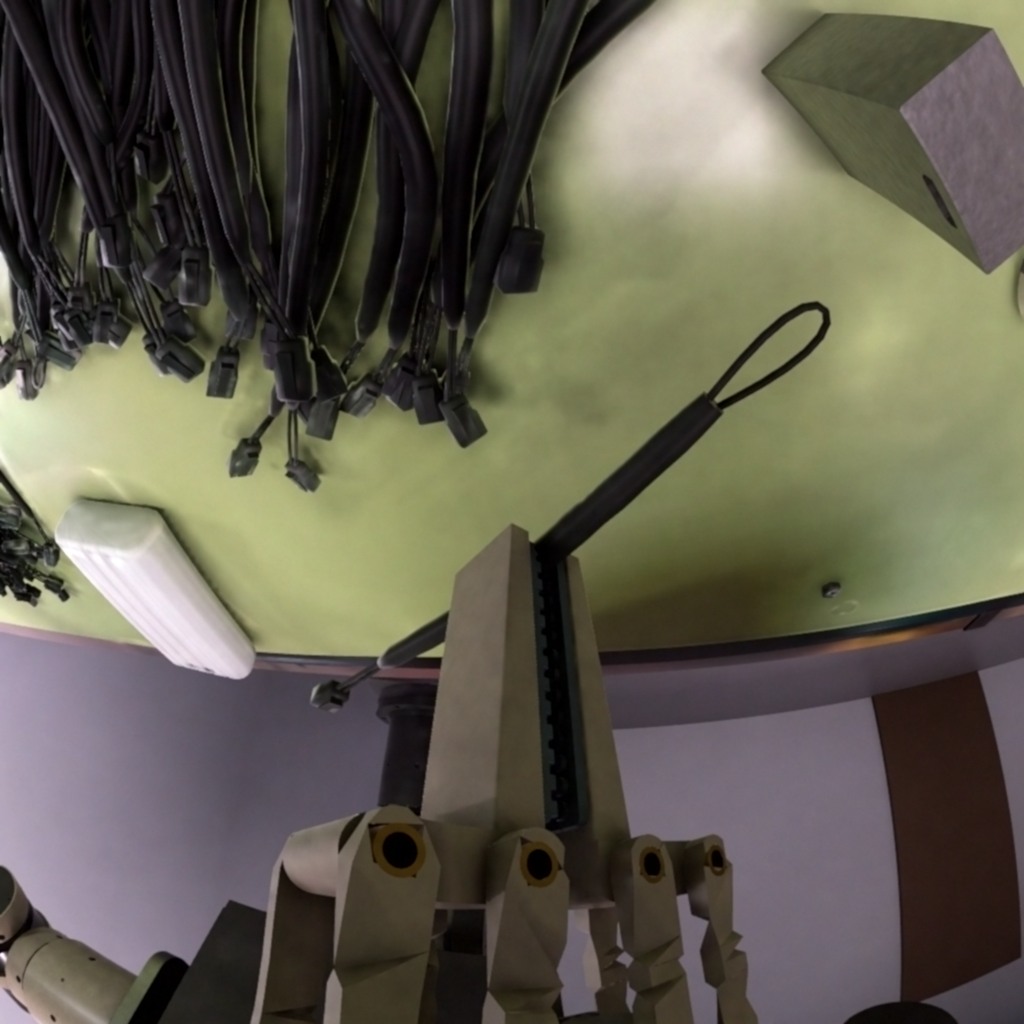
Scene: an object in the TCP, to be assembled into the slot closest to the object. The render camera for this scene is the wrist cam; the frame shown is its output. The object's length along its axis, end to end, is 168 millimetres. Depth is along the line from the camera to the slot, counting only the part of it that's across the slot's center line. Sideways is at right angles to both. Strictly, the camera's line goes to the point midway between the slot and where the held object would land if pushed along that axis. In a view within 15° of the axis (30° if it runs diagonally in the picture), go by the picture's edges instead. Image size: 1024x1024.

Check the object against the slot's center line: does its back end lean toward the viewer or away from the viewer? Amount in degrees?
Toward, 9.6 degrees
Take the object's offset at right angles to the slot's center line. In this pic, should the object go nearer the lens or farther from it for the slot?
Farther
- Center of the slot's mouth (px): [939, 201]
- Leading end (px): [828, 307]
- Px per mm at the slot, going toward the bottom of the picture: 6.4
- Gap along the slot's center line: 28 mm
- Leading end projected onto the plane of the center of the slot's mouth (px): [950, 205]
